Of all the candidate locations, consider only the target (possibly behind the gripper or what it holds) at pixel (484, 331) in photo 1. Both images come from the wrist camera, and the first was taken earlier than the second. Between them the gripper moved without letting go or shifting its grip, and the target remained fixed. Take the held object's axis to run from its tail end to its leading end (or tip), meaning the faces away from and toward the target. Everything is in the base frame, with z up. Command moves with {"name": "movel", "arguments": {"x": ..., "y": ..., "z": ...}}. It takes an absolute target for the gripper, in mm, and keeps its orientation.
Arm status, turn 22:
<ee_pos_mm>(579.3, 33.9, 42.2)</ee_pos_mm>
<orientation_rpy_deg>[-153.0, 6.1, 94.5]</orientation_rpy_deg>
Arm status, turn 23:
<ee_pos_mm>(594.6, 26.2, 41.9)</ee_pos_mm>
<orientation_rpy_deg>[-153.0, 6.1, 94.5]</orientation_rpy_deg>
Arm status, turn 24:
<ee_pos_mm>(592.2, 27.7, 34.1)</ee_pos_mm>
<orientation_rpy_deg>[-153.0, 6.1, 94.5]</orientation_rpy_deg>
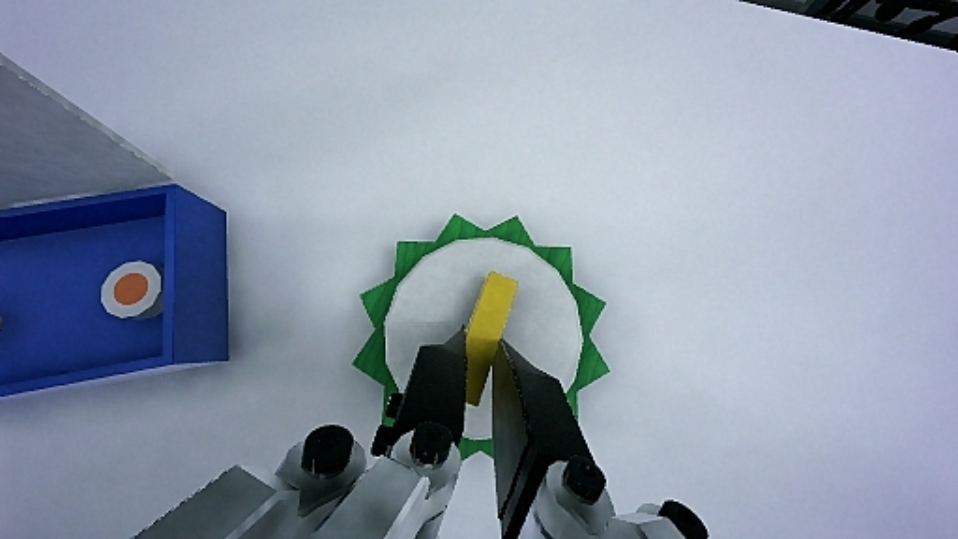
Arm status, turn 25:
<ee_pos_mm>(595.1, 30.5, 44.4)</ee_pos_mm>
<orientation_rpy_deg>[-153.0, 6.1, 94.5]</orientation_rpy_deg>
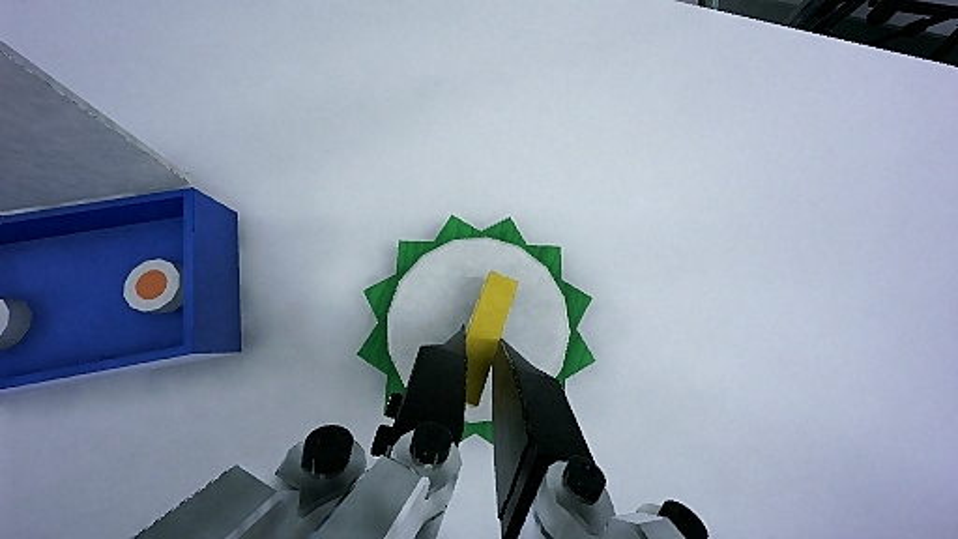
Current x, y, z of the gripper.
(595.1, 30.5, 44.4)
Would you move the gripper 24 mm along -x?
{"name": "movel", "arguments": {"x": 571.1, "y": 30.5, "z": 44.4}}
